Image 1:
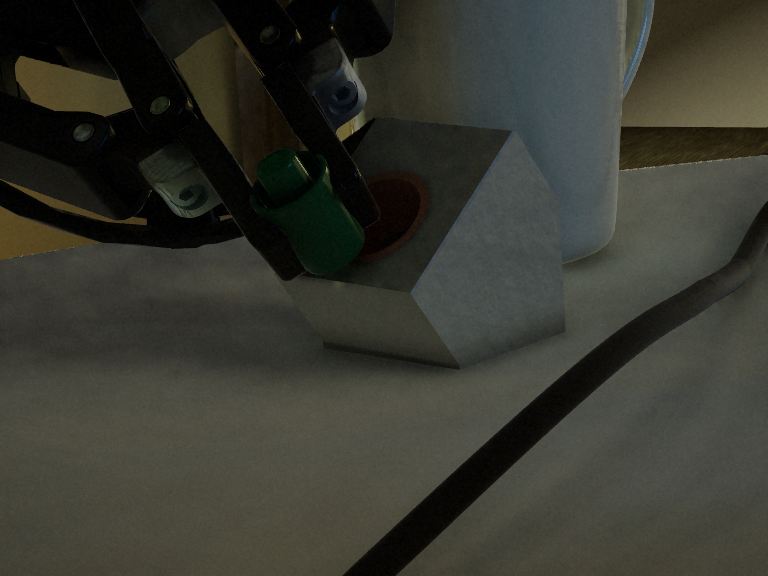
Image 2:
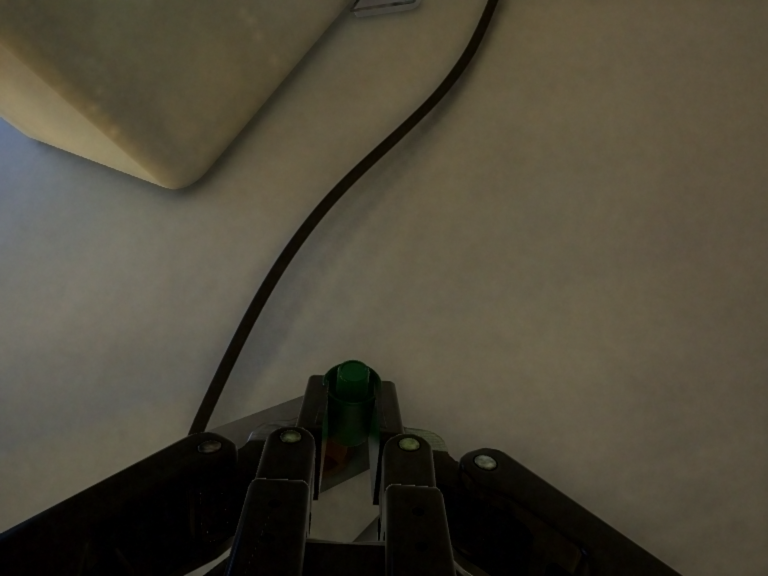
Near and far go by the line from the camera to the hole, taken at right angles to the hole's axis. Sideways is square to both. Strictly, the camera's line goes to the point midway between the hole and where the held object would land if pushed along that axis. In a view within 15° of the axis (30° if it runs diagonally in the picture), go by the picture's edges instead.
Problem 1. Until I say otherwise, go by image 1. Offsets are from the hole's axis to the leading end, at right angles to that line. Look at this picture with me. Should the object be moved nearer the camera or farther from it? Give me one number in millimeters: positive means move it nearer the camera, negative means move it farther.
-5.5 mm
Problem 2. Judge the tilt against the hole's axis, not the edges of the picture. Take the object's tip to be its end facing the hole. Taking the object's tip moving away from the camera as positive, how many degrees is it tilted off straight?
-4.3°
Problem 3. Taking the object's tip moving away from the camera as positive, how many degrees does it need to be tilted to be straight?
4.3°
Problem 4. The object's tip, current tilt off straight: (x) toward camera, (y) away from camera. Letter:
x
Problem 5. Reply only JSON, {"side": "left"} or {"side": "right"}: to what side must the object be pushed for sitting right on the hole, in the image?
{"side": "right"}
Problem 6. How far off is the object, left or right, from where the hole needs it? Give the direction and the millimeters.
11.4 mm left
